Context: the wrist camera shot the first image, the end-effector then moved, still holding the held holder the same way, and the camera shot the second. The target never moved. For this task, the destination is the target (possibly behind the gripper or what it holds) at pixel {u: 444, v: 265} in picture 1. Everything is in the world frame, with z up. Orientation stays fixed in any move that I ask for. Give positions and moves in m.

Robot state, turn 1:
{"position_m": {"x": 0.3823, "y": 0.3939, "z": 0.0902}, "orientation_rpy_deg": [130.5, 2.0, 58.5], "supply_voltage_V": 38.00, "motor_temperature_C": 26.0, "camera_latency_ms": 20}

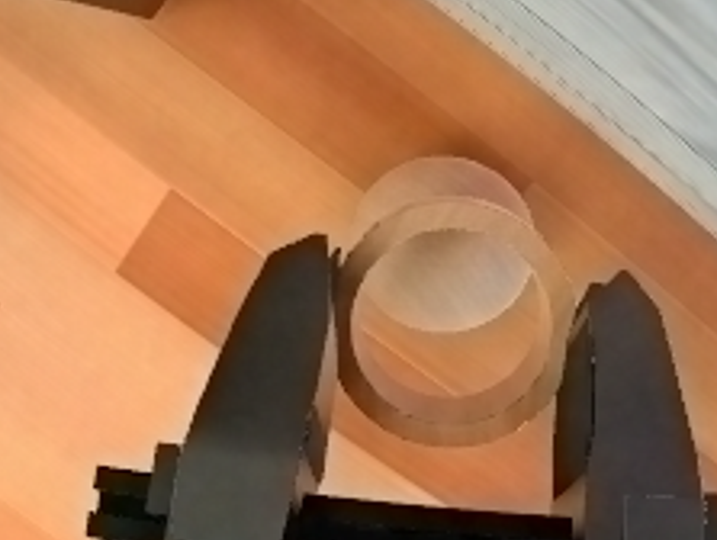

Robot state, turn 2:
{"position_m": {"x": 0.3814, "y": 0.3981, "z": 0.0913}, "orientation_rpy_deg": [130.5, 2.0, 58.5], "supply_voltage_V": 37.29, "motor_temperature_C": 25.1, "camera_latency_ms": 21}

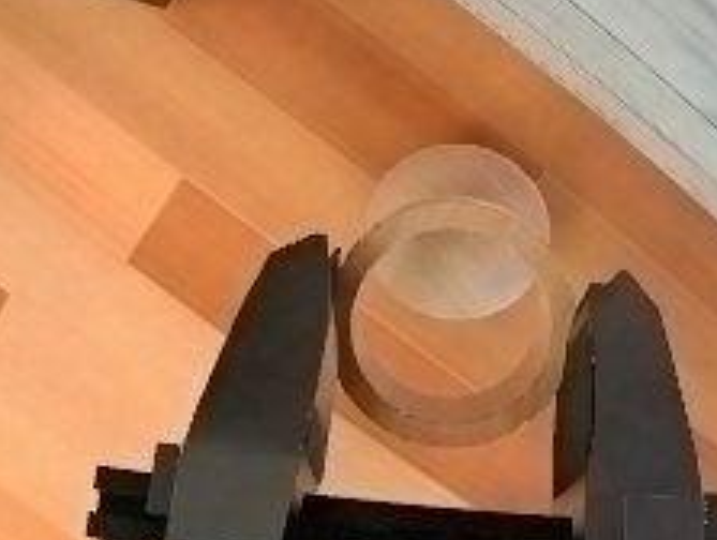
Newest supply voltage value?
37.29 V
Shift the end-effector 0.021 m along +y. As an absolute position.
{"x": 0.3814, "y": 0.4191, "z": 0.0913}
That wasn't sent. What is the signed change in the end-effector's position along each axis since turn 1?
{"x": -0.0009, "y": 0.0042, "z": 0.0011}
